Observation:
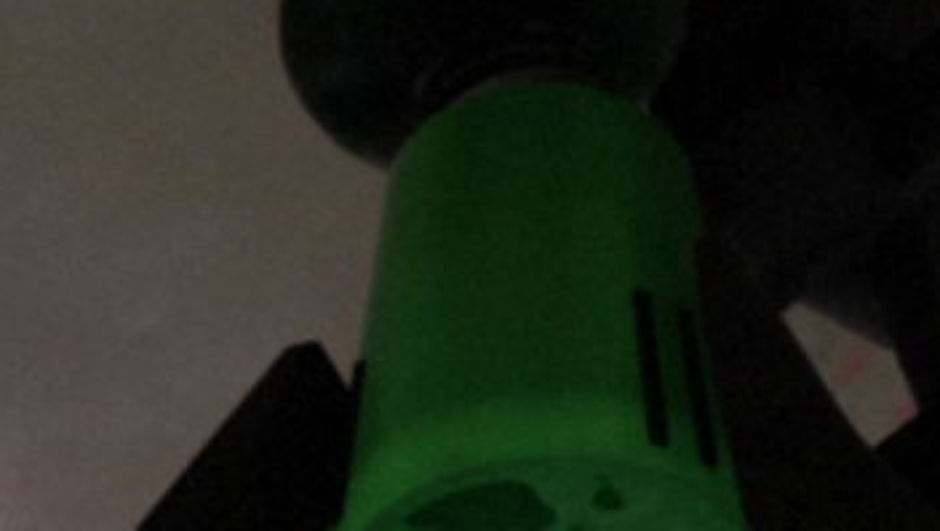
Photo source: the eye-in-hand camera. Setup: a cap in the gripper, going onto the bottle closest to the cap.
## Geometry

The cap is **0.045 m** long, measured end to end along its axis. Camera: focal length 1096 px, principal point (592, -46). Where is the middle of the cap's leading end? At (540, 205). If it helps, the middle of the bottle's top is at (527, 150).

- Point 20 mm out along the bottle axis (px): (562, 273)
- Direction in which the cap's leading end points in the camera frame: [-0.06, -0.50, 0.87]
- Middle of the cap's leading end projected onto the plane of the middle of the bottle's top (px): (522, 142)
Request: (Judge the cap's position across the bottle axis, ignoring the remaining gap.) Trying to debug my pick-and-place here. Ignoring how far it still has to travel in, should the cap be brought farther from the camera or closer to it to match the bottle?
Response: Farther
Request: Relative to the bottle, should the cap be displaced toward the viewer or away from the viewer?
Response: Away from the viewer
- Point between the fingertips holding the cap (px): (523, 331)
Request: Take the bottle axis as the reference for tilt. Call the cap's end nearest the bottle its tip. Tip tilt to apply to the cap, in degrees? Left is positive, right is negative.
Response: +9.9°
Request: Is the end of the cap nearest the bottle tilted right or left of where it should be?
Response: right
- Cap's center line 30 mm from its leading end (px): (545, 428)
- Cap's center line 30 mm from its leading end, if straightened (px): (604, 433)
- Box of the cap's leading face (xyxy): [383, 80, 694, 315]
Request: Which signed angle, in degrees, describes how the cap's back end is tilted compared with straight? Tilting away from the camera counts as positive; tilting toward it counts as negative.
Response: -5.6°
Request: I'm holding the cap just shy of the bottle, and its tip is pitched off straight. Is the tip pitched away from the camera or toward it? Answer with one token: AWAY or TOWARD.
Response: AWAY
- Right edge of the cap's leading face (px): (694, 178)
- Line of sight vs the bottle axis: 44.6 degrees
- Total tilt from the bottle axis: 11.4 degrees
